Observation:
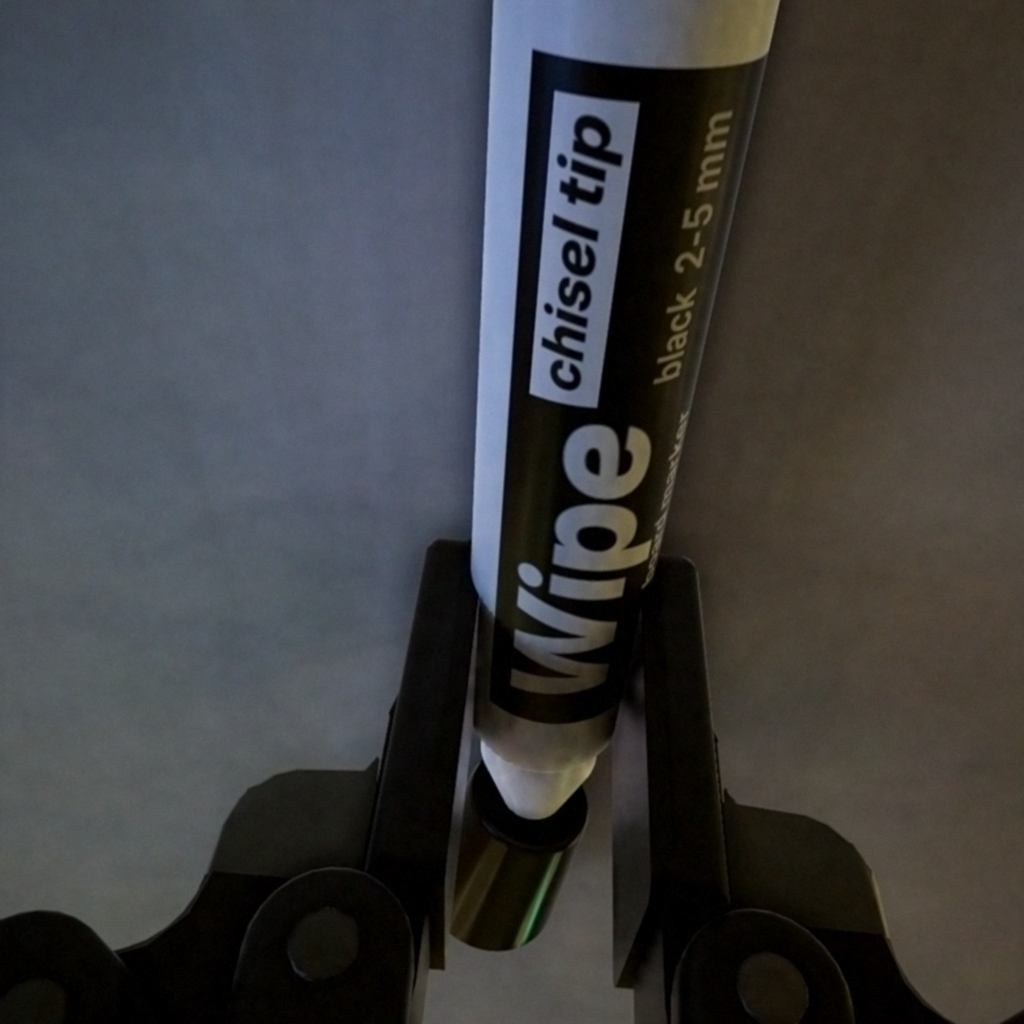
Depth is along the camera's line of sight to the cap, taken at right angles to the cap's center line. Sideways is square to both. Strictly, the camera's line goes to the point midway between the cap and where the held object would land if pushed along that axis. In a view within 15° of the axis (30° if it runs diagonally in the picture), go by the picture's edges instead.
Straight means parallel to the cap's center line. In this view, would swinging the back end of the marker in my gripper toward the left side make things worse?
Yes
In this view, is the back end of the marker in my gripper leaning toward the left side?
Yes
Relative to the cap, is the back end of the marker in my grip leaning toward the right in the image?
No
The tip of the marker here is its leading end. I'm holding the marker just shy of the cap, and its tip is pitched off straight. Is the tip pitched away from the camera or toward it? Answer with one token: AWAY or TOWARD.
AWAY
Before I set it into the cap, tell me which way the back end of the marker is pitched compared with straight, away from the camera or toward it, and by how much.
Toward the camera by 7°
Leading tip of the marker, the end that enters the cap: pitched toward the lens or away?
Away
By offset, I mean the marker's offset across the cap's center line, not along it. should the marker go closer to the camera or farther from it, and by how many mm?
farther from the camera, 0.7 mm
